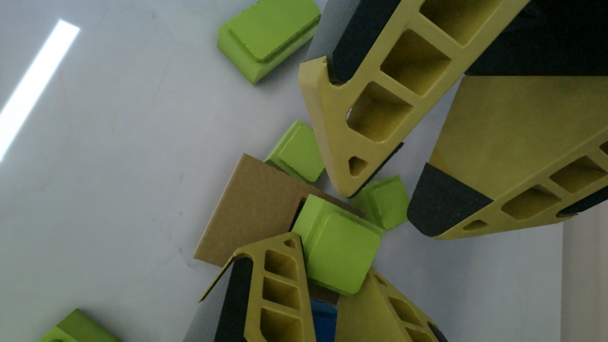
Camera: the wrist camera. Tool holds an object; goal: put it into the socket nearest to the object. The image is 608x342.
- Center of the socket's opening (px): [317, 238]
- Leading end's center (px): [322, 237]
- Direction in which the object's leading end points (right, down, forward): [-0.28, -0.04, 0.96]
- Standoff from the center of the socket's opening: 9 mm
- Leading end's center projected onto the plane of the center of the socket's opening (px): [315, 235]
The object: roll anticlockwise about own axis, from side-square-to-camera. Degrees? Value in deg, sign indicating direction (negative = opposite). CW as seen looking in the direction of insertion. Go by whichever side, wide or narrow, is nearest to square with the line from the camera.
13.5
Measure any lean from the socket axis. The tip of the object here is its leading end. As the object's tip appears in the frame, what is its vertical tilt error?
Tip tilted up
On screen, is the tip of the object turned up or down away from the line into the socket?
up
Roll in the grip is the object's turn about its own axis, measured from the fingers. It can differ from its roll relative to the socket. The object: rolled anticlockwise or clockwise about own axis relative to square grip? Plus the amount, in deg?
1.1° clockwise
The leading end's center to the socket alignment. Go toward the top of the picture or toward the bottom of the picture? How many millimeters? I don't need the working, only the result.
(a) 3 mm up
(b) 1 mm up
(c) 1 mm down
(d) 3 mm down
c
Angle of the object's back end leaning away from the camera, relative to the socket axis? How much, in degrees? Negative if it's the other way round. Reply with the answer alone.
-2.4
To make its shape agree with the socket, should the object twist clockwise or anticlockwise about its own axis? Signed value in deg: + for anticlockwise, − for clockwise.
1.1
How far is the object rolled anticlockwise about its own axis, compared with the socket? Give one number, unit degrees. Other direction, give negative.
-1.1
